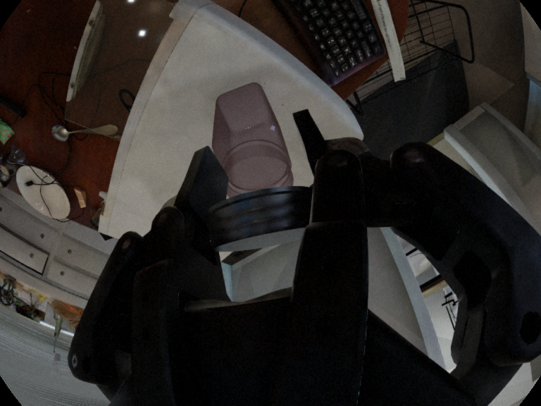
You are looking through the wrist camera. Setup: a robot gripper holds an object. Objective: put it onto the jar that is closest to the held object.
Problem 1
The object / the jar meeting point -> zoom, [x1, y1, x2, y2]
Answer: [130, 0, 440, 310]
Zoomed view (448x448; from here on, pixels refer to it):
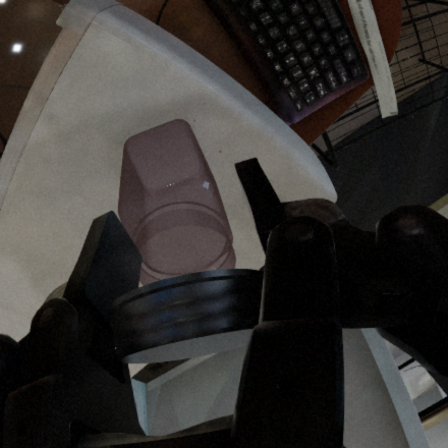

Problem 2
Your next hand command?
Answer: Swing the object's back end 3 degrees left and 26 degrees to the near side, pivoting on its leading end. Shift the object 0.0187 m to the far side. Then push it straight on.
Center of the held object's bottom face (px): [192, 302]
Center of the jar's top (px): [186, 267]
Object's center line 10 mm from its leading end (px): [200, 341]
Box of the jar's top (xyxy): [135, 225, 236, 300]
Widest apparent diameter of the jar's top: 102 px
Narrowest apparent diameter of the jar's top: 74 px
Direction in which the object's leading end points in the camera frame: [-0.19, -0.94, 0.27]
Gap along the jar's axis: 0.0328 m
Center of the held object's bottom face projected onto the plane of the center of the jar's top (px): [182, 225]
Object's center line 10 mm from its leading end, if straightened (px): [197, 335]
